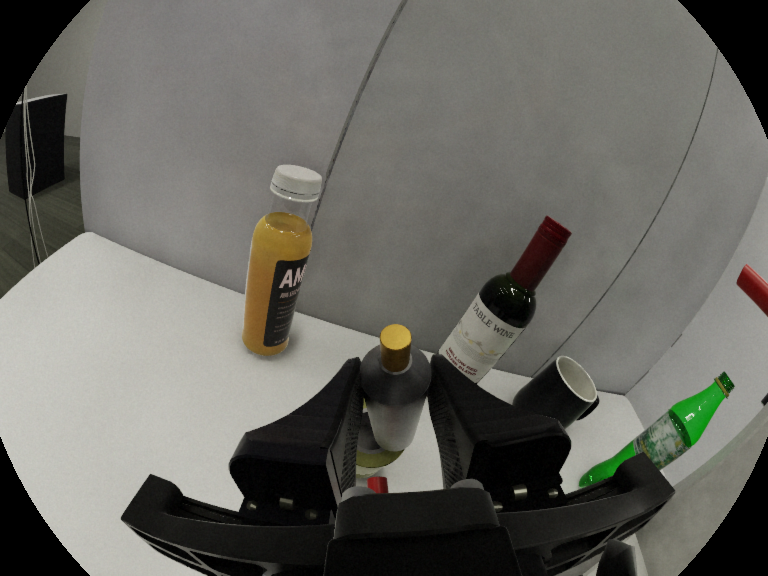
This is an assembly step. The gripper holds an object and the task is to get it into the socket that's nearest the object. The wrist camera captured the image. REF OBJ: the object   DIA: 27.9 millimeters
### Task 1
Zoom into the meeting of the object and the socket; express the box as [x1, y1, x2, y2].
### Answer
[320, 340, 490, 510]
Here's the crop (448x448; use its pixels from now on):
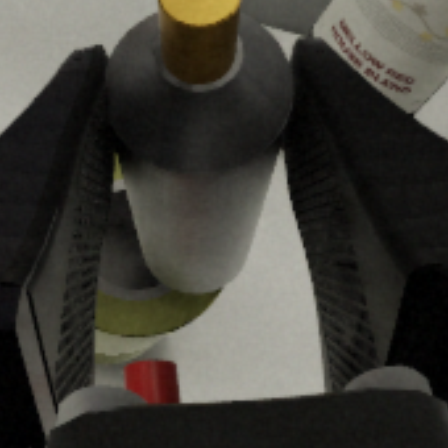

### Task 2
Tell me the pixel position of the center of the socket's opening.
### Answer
(134, 238)

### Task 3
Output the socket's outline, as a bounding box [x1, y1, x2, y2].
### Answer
[80, 189, 187, 289]

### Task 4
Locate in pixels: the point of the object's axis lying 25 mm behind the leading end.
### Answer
(196, 219)

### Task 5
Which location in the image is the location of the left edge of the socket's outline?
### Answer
(80, 235)

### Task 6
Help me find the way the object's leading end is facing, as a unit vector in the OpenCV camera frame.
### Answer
[0.03, 0.68, 0.73]

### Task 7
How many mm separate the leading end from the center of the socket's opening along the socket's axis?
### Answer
Can't tell exactly at this size: probably 0 to 22 mm. A closer look would help.

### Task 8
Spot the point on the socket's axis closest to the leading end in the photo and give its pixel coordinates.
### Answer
(137, 234)

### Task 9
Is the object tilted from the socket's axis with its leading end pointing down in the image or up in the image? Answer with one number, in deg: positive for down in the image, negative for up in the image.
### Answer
0

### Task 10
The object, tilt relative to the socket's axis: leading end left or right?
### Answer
right

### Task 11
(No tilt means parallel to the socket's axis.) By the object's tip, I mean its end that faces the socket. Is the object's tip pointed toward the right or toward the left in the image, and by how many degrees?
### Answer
Toward the right, 12°

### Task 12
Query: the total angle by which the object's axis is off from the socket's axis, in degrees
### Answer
12 degrees
